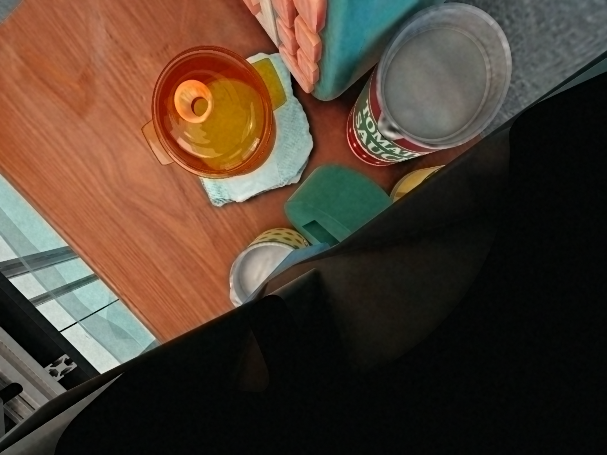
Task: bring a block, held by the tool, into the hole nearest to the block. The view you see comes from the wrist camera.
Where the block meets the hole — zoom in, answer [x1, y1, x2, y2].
[250, 130, 480, 360]
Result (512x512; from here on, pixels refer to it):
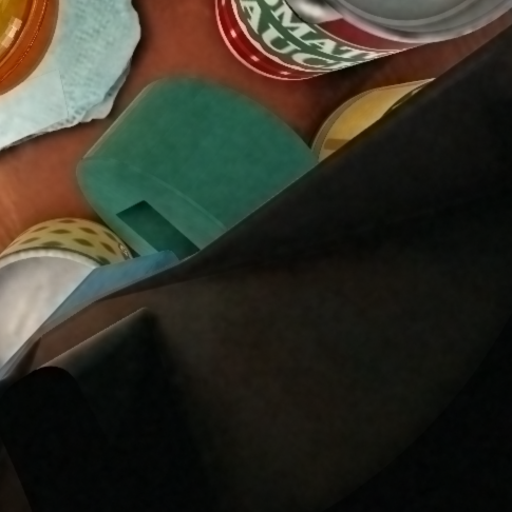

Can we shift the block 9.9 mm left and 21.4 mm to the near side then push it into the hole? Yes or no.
No. That move goes the wrong way. Tilt the block's rear end 21 degrees to the far side, pivoting on its leading end. Turn it 10 degrees counterclockwise, as seen from its rear end. Move the block 9.9 mm left and 21.4 mm to the far side. Then push it straight in.

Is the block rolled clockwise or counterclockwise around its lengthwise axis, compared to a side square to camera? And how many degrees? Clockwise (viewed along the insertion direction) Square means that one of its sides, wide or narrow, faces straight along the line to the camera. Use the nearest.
29 degrees clockwise

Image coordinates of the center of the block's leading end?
(164,303)

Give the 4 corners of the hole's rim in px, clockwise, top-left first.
(115,214), (144,199), (226,272), (182,272)

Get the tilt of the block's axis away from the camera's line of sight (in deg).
58

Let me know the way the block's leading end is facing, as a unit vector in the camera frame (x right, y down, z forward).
[0.57, -0.57, 0.60]

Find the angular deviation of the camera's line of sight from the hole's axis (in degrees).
73

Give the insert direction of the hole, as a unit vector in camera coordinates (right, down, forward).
[0.60, -0.75, 0.28]

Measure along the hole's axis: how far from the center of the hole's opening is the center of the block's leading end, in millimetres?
19.9 mm

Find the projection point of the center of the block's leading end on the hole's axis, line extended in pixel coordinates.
(126,292)

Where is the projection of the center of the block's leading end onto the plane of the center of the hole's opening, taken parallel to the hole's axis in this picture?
(209,241)
